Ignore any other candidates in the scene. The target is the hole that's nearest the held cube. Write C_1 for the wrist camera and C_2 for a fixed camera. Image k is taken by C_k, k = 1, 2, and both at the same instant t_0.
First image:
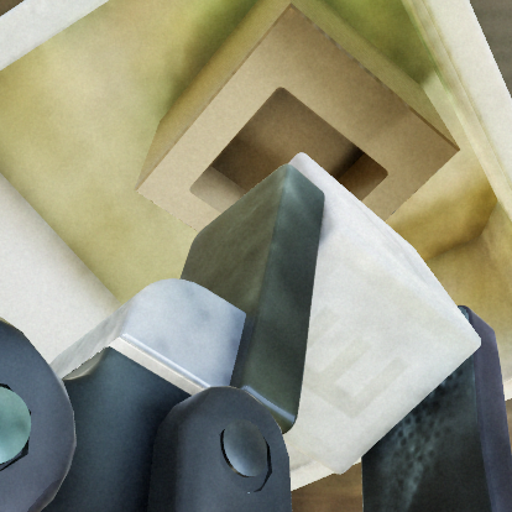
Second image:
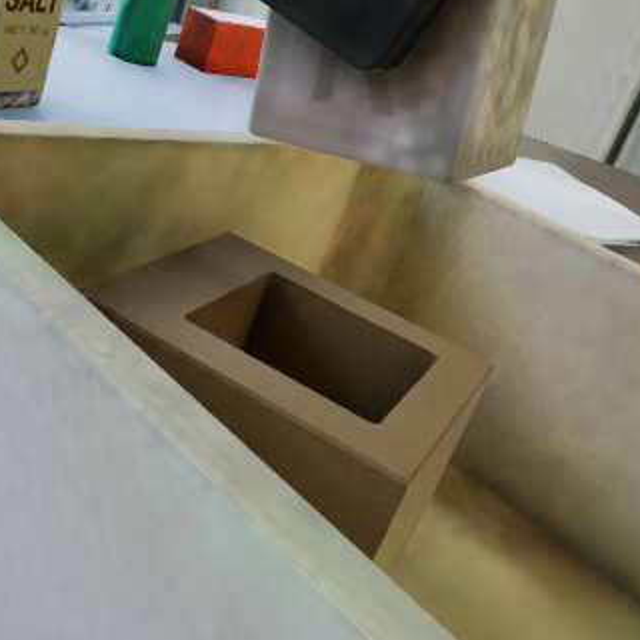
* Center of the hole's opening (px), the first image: [289, 181]
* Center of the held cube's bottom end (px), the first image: [302, 260]
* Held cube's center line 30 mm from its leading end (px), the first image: [341, 364]
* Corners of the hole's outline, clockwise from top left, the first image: [280, 84], [390, 173], [296, 264], [187, 190]
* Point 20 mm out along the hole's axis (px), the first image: [292, 230]
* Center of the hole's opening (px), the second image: [317, 338]
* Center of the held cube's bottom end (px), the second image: [384, 151]
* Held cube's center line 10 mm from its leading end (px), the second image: [399, 82]
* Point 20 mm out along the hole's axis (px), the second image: [363, 221]
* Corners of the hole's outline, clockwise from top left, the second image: [180, 317], [271, 270], [440, 356], [376, 426]
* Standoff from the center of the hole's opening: 30.5 mm
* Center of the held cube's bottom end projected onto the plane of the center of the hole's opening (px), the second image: [312, 332]
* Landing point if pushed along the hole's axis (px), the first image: [296, 180]

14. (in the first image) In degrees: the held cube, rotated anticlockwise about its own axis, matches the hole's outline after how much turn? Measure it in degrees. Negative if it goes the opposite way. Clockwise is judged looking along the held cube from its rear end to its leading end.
3.6

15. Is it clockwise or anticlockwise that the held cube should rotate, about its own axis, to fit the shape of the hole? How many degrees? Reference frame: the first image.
Anticlockwise, 3.6°

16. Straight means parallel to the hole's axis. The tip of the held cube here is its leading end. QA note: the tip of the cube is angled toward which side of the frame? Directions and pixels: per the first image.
Left

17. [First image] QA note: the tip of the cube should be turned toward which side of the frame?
Right

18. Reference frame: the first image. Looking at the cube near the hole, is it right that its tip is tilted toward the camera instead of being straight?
No

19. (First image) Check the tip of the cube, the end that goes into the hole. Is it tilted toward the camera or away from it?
Away from it

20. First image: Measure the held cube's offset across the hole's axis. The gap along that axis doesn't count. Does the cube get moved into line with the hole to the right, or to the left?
left

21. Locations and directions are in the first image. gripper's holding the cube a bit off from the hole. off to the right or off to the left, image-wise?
to the right

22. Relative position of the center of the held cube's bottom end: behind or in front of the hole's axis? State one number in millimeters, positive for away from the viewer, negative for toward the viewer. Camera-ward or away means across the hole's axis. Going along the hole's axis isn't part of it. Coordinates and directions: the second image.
1.2

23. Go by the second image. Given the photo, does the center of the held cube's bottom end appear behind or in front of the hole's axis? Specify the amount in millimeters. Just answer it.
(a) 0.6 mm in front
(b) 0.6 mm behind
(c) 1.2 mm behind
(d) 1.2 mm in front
c
